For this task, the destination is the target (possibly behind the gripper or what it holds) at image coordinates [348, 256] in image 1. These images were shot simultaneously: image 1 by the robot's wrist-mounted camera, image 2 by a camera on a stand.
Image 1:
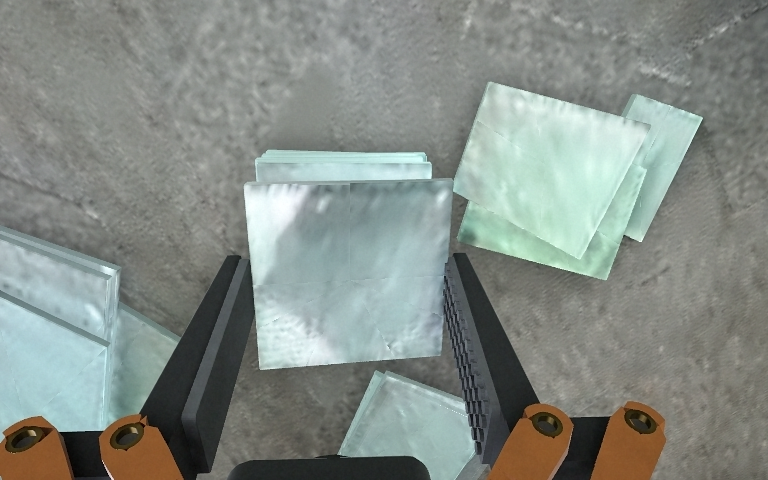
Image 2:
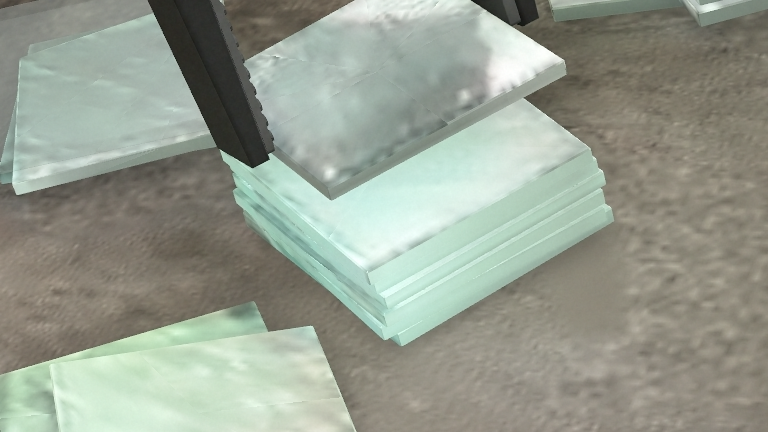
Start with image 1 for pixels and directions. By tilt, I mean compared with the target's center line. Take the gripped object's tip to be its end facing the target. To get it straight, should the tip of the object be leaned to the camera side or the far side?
Lean it 3.1° to the far side.
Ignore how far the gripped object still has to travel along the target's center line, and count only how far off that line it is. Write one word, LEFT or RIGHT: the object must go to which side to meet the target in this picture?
LEFT
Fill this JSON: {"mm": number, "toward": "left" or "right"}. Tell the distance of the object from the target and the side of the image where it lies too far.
{"mm": 1, "toward": "right"}
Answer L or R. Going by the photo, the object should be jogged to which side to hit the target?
L
